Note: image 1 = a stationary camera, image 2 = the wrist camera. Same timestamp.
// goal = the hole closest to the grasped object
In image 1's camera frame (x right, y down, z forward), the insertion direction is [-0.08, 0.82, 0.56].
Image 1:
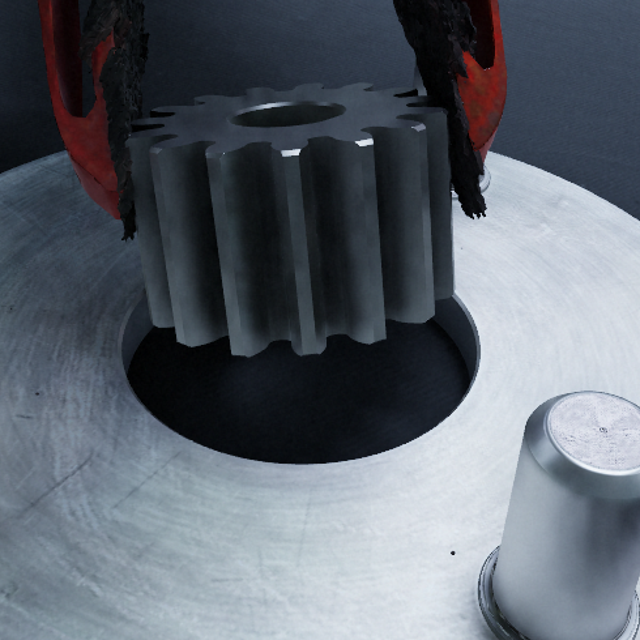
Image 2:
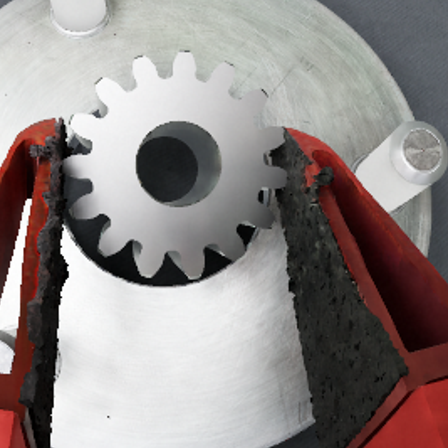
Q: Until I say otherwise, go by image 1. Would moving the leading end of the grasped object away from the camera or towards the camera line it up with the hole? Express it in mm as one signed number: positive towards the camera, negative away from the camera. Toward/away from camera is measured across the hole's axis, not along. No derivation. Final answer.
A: -0.5
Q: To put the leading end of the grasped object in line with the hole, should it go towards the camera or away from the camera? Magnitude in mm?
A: away, 0.5 mm
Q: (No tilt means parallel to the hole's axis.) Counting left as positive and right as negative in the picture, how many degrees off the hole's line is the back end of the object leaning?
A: 7°
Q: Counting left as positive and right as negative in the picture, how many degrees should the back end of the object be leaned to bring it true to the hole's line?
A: -7°
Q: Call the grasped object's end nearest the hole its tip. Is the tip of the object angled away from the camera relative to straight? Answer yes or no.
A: no
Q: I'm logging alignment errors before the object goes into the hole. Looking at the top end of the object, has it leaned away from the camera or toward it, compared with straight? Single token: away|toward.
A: away
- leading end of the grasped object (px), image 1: (304, 291)
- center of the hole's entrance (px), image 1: (302, 332)
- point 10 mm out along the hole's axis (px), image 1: (304, 276)
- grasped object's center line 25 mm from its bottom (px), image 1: (286, 115)
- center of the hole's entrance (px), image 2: (164, 180)
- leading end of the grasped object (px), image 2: (164, 169)
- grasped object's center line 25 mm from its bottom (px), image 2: (178, 163)
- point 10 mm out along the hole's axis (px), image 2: (164, 168)
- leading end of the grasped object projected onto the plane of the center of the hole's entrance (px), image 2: (164, 178)
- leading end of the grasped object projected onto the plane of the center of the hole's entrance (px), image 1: (302, 334)
